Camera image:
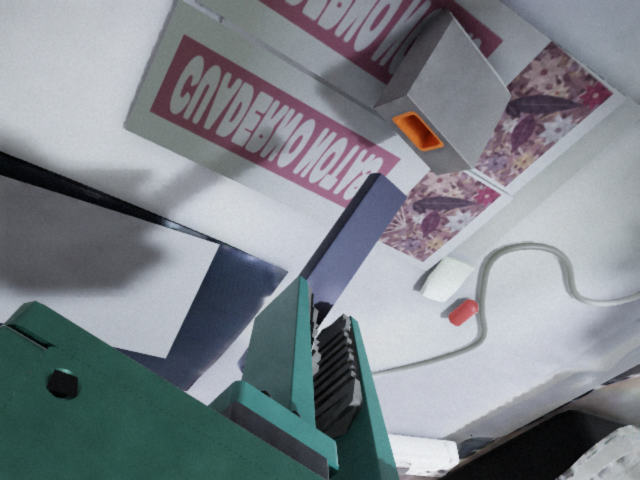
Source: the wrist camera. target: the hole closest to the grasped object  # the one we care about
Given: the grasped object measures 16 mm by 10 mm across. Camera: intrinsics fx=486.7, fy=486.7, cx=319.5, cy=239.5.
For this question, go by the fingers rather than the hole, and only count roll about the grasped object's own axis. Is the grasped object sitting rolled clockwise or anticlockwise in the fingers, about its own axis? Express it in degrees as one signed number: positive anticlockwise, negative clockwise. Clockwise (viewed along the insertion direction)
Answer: -2
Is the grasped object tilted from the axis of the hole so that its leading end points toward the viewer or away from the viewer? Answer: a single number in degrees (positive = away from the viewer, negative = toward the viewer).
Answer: -10
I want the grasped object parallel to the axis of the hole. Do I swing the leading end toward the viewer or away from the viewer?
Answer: away
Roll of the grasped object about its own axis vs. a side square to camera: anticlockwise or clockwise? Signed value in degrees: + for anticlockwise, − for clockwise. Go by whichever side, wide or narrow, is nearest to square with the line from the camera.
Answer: -25
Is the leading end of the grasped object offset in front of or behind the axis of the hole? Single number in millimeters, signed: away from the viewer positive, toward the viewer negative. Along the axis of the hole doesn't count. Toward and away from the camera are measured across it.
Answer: -2.5
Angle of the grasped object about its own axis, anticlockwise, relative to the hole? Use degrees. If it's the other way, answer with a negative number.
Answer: +3
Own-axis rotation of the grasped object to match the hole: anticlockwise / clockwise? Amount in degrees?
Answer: clockwise, 3°
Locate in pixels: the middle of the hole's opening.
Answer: (417, 132)
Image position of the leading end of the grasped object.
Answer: (389, 184)
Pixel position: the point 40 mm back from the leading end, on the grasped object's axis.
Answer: (332, 266)
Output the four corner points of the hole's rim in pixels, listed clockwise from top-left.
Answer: (394, 120), (414, 113), (441, 144), (421, 149)
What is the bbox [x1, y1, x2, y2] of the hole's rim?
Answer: [394, 113, 441, 149]
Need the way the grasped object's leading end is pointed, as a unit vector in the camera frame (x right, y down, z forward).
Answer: [0.57, -0.81, 0.14]
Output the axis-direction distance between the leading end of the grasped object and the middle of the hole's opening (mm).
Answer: 29.4 mm
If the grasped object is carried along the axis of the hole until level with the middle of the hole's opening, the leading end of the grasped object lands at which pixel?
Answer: (421, 129)
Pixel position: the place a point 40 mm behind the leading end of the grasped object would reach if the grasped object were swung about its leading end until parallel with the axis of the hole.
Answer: (340, 267)
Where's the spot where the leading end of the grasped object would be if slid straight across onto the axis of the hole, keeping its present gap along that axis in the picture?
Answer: (386, 186)
